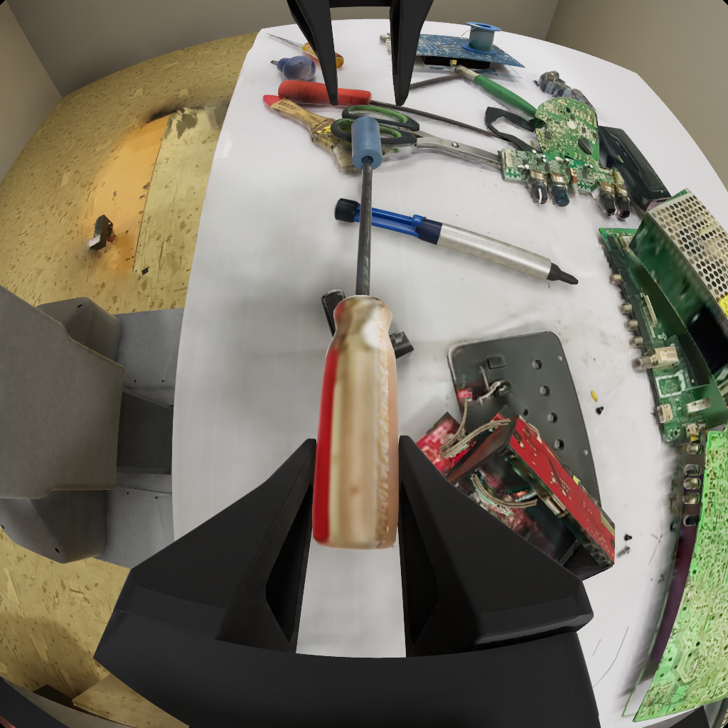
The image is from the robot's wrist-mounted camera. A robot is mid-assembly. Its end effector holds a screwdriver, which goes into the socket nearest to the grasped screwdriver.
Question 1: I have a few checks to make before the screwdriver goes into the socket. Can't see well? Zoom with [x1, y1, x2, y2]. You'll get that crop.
[330, 120, 430, 220]
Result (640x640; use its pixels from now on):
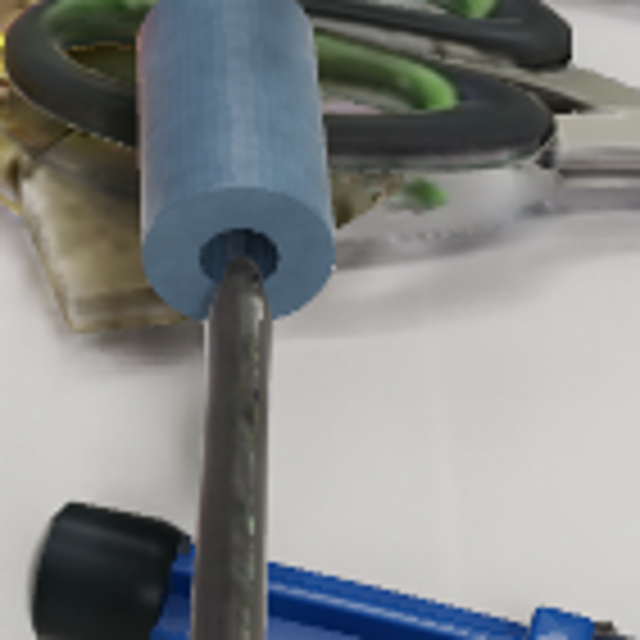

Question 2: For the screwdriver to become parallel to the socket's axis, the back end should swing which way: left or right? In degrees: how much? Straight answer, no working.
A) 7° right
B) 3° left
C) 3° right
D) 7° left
C

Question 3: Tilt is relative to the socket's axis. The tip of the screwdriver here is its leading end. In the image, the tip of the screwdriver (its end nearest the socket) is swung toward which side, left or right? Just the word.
right

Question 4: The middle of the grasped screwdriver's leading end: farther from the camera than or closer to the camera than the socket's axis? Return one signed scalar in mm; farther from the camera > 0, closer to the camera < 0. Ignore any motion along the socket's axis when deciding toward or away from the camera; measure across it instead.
0

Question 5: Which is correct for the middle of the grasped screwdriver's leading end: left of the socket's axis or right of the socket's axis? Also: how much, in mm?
0 mm

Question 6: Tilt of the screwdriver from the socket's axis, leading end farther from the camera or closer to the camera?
Farther

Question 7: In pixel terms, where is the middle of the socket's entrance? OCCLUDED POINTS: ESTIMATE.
(239, 258)

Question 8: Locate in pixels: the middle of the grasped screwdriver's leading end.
(242, 268)

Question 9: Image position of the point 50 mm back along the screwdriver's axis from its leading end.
(229, 537)

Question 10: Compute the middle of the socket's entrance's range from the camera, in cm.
24.2 cm

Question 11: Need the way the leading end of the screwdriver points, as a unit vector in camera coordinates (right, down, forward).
[0.03, -0.87, 0.49]

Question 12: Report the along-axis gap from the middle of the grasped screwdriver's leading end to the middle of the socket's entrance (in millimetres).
2 mm

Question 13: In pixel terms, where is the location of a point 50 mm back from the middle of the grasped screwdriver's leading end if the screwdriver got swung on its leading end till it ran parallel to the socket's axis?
(264, 631)

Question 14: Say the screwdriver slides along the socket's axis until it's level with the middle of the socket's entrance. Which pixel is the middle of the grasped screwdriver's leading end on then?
(241, 255)

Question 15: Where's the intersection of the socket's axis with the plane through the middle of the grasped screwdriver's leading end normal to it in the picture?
(240, 272)
